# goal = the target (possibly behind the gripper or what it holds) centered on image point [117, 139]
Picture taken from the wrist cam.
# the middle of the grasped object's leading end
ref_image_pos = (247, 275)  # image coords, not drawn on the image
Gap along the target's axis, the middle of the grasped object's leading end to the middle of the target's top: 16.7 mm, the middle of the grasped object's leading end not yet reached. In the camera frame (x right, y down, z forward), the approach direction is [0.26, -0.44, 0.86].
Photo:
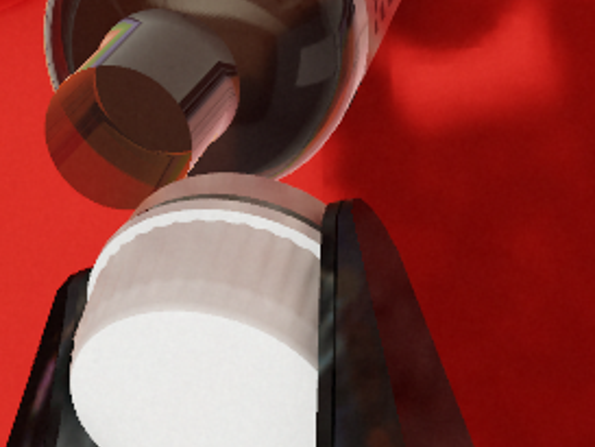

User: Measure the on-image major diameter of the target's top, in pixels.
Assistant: 157 px

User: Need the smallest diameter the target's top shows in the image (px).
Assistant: 135 px

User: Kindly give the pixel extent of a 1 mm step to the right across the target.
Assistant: 10.3

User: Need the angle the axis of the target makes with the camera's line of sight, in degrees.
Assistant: 29°

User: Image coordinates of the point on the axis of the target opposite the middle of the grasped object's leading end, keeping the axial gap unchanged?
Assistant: (53, 215)

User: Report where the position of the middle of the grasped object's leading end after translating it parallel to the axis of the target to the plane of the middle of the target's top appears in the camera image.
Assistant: (289, 191)

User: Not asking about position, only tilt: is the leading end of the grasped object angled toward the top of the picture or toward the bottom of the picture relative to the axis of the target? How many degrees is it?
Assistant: Up, 14°

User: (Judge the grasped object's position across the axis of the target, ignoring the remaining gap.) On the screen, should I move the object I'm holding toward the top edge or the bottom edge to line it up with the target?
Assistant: top

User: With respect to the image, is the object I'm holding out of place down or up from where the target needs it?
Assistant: down
